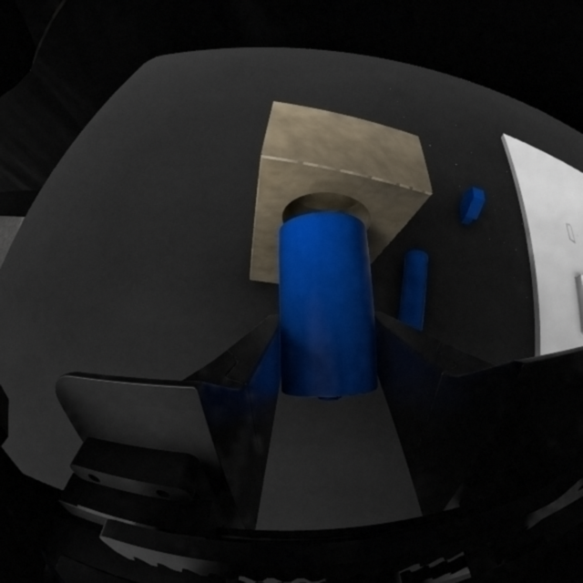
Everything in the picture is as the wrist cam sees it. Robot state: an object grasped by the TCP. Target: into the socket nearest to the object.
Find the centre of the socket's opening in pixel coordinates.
[326, 221]
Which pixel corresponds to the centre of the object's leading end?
[322, 231]
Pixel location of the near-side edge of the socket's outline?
[327, 192]
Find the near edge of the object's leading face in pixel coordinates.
[323, 210]
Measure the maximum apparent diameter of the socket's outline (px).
89
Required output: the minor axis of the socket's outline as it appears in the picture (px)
51
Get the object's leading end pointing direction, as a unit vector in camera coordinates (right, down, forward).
[-0.03, -0.98, 0.22]
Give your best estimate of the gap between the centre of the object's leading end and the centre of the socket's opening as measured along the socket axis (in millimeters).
4.4
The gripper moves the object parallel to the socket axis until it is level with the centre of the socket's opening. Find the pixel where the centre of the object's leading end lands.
[322, 221]
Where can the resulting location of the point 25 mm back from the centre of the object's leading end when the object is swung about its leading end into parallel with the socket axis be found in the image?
[318, 292]
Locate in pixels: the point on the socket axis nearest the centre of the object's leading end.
[326, 230]
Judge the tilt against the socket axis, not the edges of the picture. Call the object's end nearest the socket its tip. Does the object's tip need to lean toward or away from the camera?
It needs to lean away from the camera.
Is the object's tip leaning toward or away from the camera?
It's leaning toward the camera.
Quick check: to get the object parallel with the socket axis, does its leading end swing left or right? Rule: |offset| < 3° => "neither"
Right
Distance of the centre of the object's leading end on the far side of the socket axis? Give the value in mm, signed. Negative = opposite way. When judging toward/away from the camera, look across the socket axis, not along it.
0.4
